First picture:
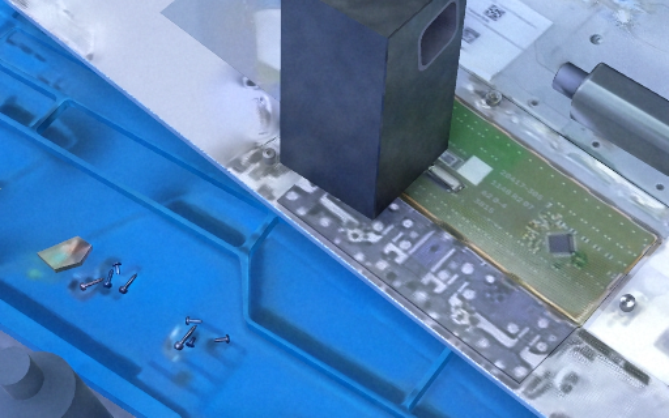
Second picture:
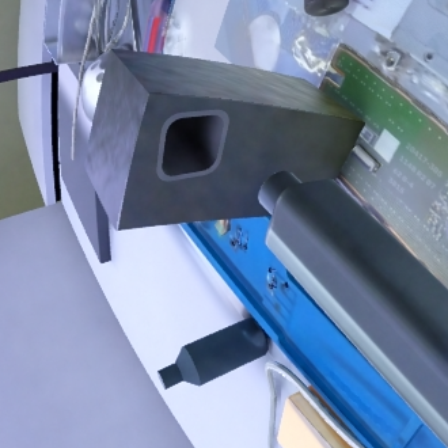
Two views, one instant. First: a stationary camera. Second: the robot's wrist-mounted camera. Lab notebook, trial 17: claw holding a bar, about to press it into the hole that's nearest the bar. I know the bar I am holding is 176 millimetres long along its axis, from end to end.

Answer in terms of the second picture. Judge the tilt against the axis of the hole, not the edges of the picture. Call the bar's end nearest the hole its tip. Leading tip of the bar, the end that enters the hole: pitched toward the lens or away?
Toward the lens

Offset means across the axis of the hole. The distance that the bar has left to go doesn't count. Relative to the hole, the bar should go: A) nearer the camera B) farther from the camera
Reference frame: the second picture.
B

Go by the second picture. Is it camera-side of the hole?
Yes.

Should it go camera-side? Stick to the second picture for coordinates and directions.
No.

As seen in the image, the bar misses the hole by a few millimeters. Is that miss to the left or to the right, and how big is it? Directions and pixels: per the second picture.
To the right, 8.0 mm

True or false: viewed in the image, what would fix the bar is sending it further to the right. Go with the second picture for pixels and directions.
False
